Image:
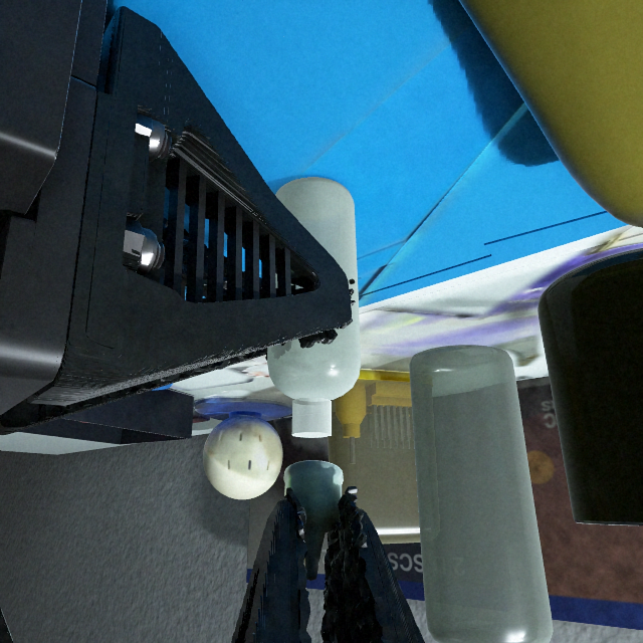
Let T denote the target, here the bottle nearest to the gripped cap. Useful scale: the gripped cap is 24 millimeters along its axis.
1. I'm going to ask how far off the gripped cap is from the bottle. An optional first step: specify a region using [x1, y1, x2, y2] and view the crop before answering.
[210, 310, 480, 580]
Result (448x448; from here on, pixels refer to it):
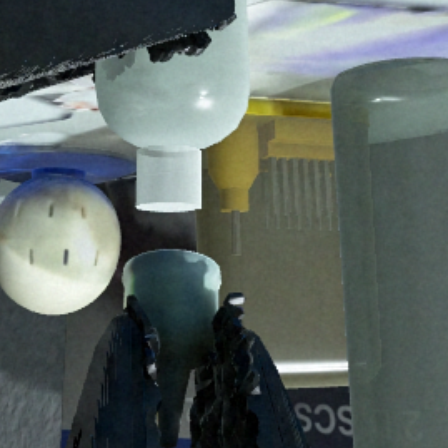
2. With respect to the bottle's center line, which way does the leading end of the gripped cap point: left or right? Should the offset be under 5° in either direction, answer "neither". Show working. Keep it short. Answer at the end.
Leading end at (171, 272)
20 mm back along its center line: (169, 414)
If it were straight, that would be at (171, 420)
The difference has a component of 2.7 px left
At about 7.26 px/mm, that's 2.7 / 7.26 = 0.4 mm
Its back end leans asin(0.4 / 20) = 1° that way, so its leading end points right
Answer: neither
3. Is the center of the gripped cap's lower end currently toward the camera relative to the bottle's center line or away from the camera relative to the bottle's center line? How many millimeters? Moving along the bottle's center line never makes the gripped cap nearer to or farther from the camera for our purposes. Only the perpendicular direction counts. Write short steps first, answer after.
Leading end at (171, 272), bottle at (168, 207)
Gap along the axis ≈ 10.6 mm
Pushed straight on, it lands at (171, 201)
Its miss has a component of 6.3 px toward the camera
Scale that way ≈ 0.89 px/mm
Offset = 6.3 / 0.89 = 7.1 mm
Answer: toward, 7.1 mm
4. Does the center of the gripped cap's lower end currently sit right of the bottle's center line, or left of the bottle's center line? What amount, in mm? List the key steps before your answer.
Leading end at (171, 272), bottle at (168, 207)
Gap along the axis ≈ 10.6 mm
Pushed straight on, it lands at (171, 201)
Its miss has a component of 2.9 px right
Scale that way ≈ 6.27 px/mm
Offset = 2.9 / 6.27 = 0.5 mm
Answer: right, 0.5 mm
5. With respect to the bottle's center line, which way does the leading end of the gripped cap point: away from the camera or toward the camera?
away
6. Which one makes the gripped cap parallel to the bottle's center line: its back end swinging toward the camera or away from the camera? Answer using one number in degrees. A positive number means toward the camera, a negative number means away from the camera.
-22
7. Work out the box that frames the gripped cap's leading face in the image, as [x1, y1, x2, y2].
[122, 248, 220, 293]
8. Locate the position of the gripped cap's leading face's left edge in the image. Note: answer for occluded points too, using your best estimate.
(122, 271)
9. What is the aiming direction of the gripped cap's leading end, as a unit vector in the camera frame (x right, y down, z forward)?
[0.01, -0.73, 0.68]
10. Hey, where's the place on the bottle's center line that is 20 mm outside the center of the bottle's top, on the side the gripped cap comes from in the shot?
(168, 339)
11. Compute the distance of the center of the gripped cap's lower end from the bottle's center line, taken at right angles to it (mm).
7.1 mm
